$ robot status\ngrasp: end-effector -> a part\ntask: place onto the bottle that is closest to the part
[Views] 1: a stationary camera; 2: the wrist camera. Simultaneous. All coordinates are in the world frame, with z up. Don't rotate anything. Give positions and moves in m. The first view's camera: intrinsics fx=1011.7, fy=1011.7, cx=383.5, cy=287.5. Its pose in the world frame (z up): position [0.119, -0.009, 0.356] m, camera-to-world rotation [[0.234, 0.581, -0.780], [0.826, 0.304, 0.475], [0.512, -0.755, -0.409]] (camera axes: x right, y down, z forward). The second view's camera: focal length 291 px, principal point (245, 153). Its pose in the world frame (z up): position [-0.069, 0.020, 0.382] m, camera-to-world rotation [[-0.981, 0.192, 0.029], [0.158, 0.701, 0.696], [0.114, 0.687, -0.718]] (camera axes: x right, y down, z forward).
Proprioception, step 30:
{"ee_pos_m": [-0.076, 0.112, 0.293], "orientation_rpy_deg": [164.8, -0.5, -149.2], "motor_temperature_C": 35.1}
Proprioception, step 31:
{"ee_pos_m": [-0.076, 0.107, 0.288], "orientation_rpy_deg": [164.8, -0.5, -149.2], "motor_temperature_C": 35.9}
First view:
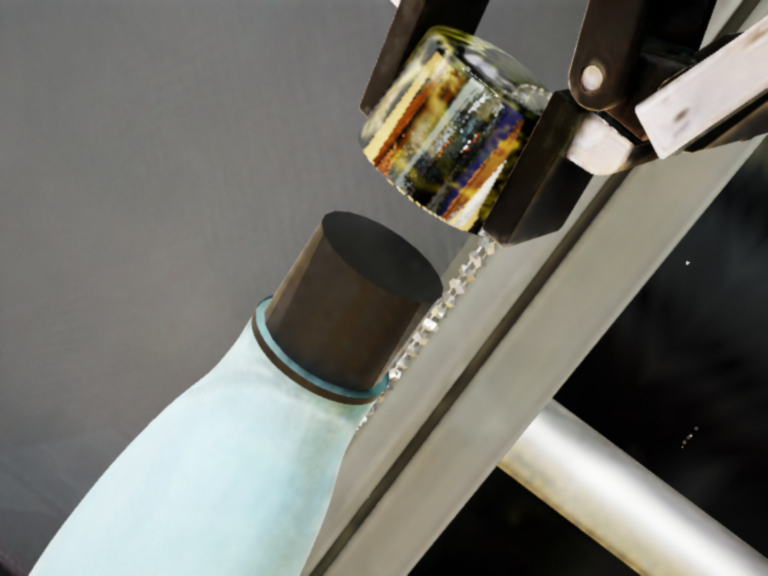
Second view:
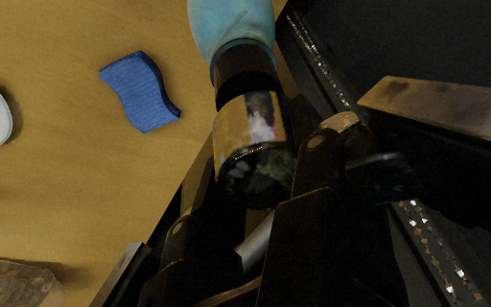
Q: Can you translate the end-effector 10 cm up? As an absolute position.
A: [-0.076, 0.107, 0.388]

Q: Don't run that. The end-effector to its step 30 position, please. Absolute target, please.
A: [-0.076, 0.112, 0.293]
